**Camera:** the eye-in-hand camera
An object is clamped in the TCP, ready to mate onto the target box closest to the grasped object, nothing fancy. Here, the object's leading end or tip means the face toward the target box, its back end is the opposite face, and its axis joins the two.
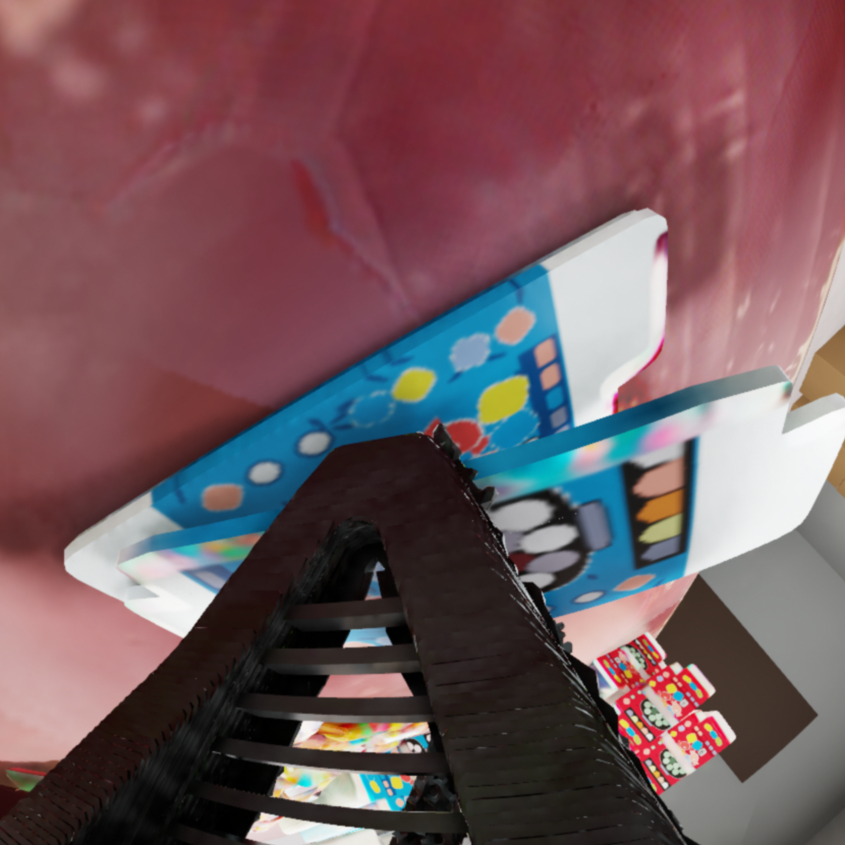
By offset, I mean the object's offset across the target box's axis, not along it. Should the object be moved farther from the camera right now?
Yes

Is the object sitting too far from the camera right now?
No

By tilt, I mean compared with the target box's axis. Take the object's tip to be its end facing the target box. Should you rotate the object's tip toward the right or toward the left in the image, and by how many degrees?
Toward the left, 20°

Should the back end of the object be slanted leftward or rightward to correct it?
It should be slanted rightward.

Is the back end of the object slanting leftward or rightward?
It slants leftward.
